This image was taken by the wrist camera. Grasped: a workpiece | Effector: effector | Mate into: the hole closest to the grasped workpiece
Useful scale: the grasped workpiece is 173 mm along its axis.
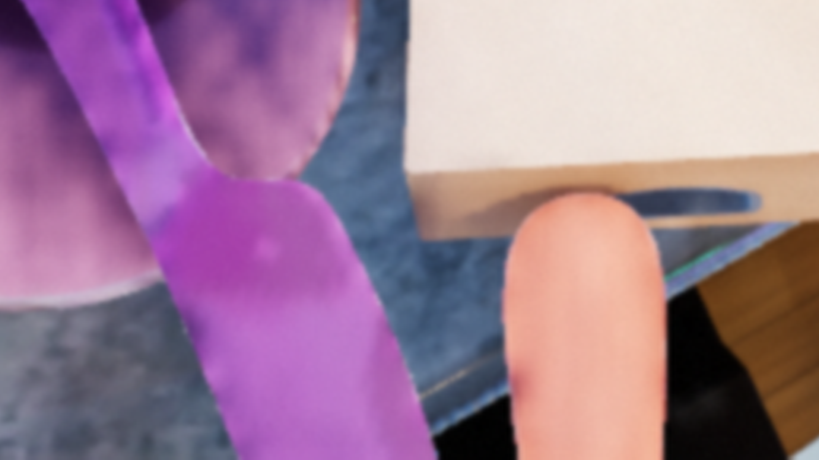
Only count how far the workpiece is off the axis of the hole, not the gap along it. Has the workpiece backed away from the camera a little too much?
No
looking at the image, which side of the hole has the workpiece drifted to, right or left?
left
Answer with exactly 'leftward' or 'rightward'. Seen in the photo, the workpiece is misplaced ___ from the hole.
leftward
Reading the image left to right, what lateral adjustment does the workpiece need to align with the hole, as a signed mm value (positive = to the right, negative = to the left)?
+13.3 mm
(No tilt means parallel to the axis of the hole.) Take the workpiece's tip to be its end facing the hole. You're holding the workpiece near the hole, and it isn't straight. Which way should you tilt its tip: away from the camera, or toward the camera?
toward
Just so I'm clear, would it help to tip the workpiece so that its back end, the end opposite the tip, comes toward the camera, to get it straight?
No
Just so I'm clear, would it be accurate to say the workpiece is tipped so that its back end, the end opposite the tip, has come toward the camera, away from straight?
Yes
